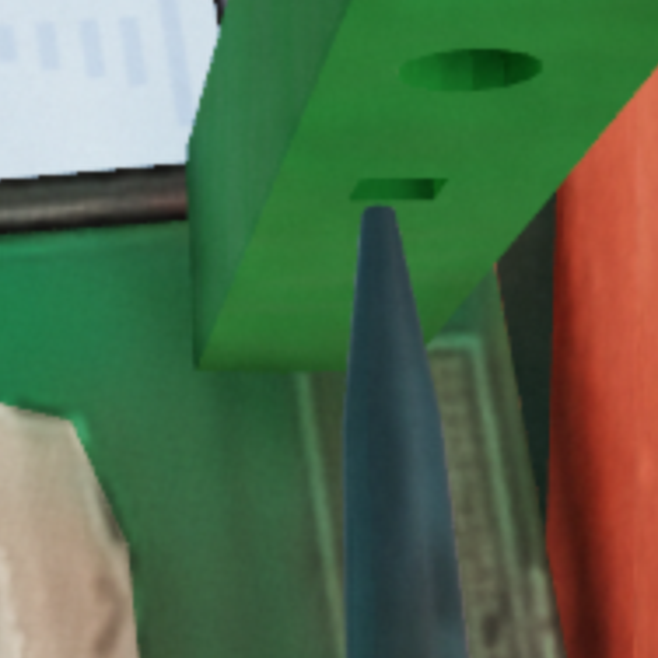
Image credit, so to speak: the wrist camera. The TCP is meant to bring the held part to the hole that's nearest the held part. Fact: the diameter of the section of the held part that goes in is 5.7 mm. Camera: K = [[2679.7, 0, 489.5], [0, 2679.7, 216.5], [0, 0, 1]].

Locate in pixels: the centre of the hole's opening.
(469, 70)

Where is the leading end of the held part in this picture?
(378, 207)

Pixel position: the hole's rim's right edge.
(543, 67)

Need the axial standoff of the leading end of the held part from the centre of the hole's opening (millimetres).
6.9

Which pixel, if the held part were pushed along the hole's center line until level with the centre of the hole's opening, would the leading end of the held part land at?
(372, 89)

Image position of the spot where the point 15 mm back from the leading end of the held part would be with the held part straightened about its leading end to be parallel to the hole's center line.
(390, 473)

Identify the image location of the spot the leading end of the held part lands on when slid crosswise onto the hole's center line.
(475, 190)

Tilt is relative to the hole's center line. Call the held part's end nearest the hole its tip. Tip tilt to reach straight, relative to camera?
6° toward the camera.

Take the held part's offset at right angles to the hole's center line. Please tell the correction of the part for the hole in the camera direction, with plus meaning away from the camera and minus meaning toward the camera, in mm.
-2.9 mm

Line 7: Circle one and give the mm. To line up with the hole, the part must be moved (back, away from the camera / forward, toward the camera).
Forward, toward the camera, 2.9 mm

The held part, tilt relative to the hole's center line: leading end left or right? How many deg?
1 degree left
